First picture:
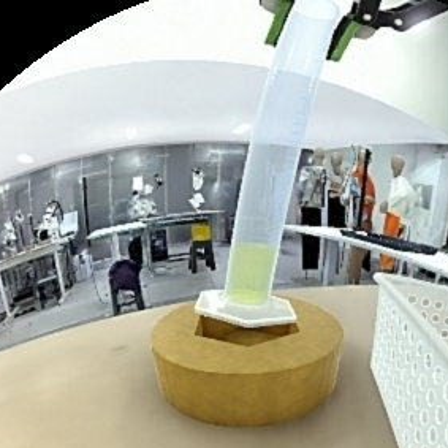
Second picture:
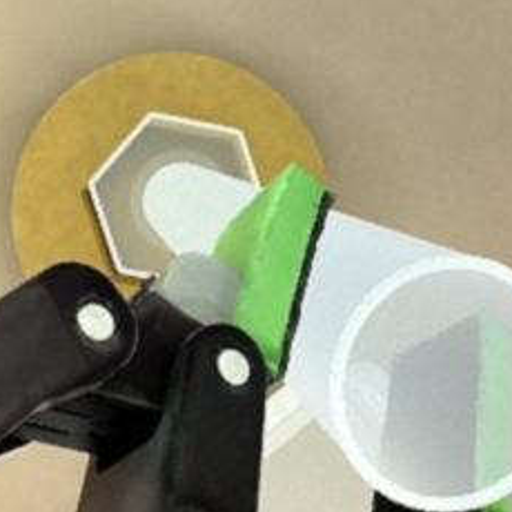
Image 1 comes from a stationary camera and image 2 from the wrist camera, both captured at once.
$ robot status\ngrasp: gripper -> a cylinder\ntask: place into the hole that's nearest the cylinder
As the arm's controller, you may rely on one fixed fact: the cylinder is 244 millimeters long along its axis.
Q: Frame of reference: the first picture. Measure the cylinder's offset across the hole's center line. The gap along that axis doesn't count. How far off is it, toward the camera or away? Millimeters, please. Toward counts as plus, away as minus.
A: -5 mm

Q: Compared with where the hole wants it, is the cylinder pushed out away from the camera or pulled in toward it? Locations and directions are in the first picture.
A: Pushed out

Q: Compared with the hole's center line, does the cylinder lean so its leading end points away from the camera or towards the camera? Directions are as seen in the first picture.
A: Towards

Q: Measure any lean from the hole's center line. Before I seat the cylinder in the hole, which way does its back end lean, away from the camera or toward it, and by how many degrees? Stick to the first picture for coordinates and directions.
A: Away from the camera, by 2 degrees.
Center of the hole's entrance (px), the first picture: (246, 321)
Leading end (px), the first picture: (245, 307)
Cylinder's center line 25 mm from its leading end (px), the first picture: (250, 273)
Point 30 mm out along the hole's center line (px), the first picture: (246, 280)
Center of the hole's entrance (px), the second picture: (172, 210)
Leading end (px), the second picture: (179, 199)
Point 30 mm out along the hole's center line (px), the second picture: (172, 213)
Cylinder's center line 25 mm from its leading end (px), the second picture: (188, 206)
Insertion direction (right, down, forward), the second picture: [-0.04, 0.05, 1.00]
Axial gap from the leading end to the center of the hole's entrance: 8 mm
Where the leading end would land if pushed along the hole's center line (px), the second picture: (179, 199)
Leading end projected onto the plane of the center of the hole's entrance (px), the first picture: (245, 318)

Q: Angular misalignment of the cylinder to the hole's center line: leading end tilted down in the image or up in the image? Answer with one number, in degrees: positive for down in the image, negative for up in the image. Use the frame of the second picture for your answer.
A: -4
